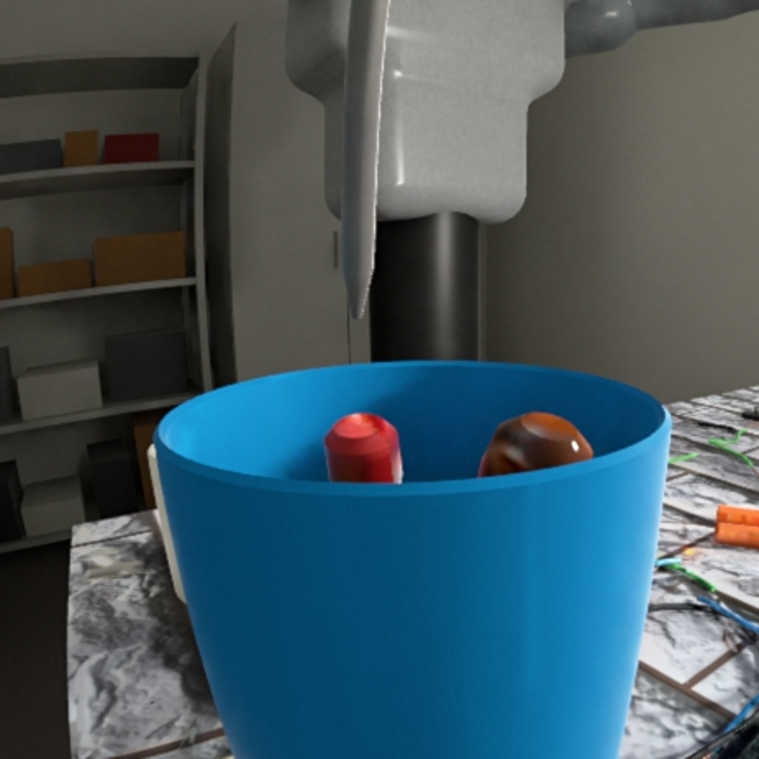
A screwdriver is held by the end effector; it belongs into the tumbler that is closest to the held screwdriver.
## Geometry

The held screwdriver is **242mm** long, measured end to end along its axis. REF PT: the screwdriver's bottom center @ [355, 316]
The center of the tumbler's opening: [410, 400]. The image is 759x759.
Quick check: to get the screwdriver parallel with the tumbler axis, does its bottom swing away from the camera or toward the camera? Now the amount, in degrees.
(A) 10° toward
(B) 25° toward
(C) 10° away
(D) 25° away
B
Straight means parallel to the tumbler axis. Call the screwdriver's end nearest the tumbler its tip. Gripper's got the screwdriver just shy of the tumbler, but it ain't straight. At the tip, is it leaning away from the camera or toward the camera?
Away
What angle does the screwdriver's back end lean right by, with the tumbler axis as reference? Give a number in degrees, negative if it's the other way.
+8
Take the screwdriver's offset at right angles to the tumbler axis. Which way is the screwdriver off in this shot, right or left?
It's off to the left.
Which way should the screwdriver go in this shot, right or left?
It should go right.
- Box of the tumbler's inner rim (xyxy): [168, 363, 657, 483]
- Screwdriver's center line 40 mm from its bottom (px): [389, 66]
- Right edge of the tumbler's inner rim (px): [638, 393]
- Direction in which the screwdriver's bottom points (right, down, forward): [-0.21, 0.75, 0.63]
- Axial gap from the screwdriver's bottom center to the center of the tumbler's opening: 14.0 mm
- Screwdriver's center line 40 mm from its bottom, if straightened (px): [355, 76]
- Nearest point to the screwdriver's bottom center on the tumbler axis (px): [409, 315]
